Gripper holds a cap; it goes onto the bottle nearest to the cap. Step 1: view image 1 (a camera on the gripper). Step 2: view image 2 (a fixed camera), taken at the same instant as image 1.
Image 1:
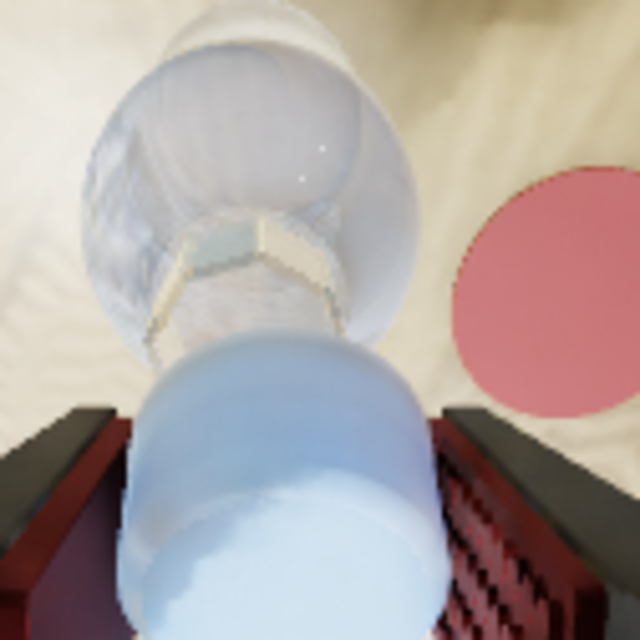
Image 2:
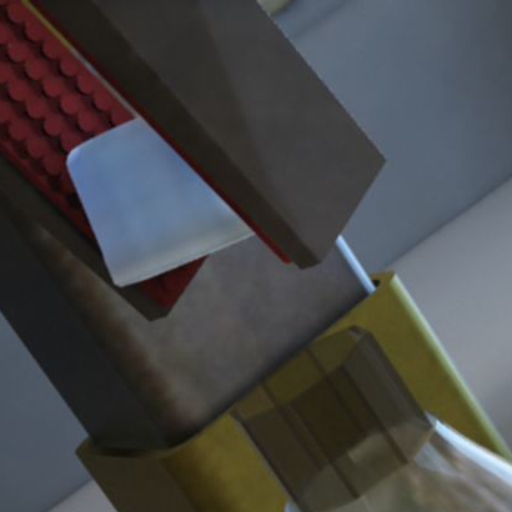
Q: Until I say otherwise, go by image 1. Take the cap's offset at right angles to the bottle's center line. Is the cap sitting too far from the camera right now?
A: Yes
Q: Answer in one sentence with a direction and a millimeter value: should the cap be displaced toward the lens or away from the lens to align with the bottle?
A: It should be displaced 1.9 mm toward the lens.
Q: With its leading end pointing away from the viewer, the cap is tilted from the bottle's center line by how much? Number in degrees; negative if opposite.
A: -13
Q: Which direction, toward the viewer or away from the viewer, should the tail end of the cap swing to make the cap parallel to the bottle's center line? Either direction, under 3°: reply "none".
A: toward
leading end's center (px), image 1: (280, 449)
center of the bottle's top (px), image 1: (248, 356)
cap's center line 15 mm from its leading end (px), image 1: (283, 547)
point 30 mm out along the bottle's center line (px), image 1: (245, 462)
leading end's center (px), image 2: (211, 250)
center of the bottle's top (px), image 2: (298, 372)
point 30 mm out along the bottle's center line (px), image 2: (192, 214)
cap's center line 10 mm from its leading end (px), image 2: (186, 191)
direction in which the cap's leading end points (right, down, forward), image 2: [0.38, 0.92, 0.11]
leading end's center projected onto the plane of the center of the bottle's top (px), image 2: (292, 369)
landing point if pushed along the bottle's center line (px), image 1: (277, 370)
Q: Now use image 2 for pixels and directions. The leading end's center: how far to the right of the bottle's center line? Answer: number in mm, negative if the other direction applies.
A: -0.6
